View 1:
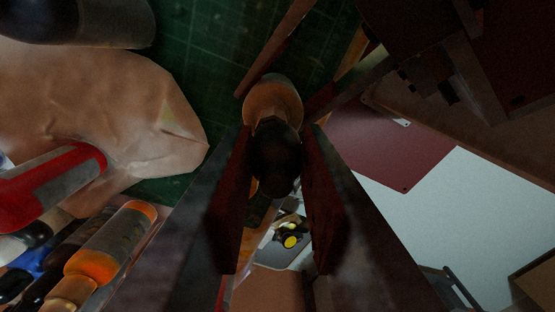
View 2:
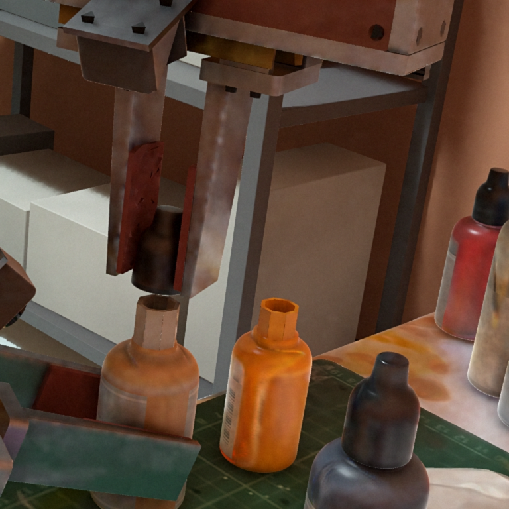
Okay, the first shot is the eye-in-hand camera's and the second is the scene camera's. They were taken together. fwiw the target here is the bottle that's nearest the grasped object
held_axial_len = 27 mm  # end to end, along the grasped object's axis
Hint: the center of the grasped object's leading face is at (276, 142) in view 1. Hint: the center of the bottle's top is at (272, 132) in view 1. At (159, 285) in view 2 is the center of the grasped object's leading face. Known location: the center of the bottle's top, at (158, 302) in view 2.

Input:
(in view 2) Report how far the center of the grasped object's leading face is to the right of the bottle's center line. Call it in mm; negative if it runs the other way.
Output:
-0.4

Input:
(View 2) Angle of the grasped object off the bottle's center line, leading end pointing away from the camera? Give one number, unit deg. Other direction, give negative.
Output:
-5

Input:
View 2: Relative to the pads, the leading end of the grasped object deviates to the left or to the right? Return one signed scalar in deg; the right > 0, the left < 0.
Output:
0

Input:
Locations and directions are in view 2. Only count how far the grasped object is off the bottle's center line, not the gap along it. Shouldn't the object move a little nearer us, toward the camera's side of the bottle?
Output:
Yes

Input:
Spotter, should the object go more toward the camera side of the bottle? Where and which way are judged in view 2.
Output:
Yes

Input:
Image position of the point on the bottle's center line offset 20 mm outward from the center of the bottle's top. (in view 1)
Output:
(271, 153)

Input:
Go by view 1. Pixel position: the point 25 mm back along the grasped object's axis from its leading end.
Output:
(276, 183)

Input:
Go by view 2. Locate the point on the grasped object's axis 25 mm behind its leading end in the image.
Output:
(169, 215)

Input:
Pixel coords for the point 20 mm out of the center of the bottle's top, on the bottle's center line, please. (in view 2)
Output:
(164, 248)

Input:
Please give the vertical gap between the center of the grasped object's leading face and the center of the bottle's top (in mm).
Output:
4.9 mm

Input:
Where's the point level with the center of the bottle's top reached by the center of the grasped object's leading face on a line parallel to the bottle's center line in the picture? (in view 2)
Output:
(157, 298)

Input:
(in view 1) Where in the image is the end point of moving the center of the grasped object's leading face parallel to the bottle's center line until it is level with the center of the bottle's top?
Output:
(276, 137)
